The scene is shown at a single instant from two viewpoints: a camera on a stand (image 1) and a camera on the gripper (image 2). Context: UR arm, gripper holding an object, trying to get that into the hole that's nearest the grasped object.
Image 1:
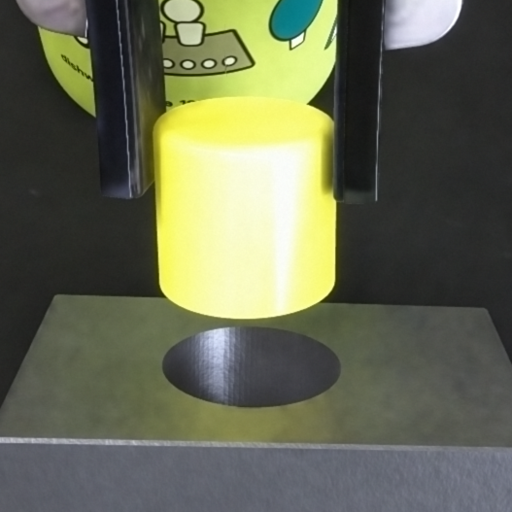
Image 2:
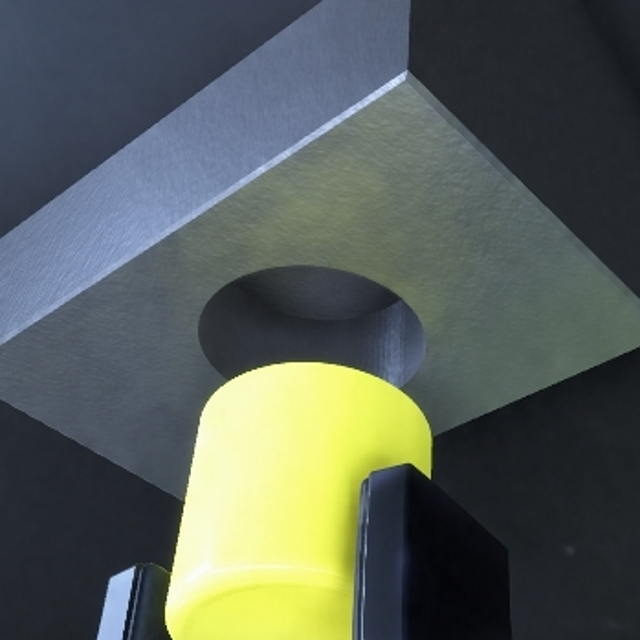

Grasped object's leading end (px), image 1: (247, 279)
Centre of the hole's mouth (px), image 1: (252, 363)
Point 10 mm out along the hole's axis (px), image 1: (253, 313)
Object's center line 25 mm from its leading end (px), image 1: (245, 144)
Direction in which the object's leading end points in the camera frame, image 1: [-0.03, 0.91, 0.42]
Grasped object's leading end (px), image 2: (315, 438)
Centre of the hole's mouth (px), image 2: (311, 342)
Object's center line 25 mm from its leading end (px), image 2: (298, 608)
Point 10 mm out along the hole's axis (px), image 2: (306, 400)
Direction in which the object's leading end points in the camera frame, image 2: [0.05, -0.72, 0.69]
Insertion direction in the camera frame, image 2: [0.04, -0.76, 0.65]
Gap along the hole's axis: 16.1 mm
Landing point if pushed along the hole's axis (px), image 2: (324, 343)
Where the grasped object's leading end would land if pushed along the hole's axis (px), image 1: (245, 360)
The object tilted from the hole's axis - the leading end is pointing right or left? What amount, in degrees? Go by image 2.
Right, 1 degree
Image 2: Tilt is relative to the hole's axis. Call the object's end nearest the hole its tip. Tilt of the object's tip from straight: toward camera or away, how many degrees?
Away, 4°
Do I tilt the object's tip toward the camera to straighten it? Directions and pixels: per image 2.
Yes.
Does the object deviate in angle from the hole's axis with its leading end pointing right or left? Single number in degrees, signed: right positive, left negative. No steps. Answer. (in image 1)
+2
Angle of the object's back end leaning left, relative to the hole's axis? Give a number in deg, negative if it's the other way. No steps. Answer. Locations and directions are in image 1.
+2
